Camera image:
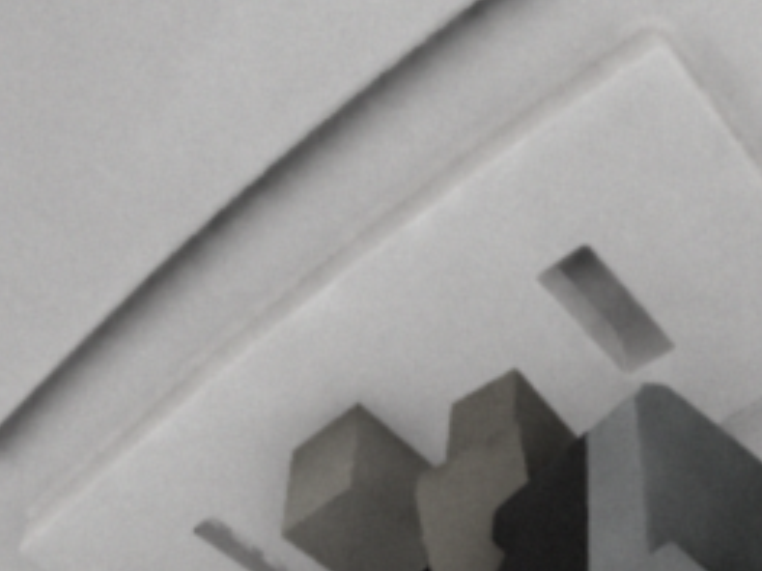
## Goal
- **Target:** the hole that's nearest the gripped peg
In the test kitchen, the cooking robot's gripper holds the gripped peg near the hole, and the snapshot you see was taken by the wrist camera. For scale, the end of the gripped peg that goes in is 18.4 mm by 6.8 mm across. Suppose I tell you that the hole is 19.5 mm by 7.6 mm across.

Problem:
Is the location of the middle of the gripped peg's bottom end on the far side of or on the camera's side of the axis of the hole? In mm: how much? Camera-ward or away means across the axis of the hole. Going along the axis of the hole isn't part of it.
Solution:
12.5 mm to the camera's side

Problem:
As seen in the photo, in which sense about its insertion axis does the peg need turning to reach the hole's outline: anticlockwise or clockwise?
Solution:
anticlockwise

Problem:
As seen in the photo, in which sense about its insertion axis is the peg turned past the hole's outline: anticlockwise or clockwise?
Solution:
clockwise
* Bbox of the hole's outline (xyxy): [534, 243, 676, 378]
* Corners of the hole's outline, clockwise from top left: [534, 278], [586, 243], [676, 348], [627, 378]
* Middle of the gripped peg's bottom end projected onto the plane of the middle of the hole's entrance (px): [521, 238]

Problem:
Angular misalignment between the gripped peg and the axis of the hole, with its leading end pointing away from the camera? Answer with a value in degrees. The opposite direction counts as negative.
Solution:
+1
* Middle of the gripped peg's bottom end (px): [545, 454]

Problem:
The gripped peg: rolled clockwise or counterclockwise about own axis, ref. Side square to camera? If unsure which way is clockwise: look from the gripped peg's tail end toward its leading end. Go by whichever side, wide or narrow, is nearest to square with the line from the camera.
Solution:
Counterclockwise
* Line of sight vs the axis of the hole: 35°
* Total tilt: 4°
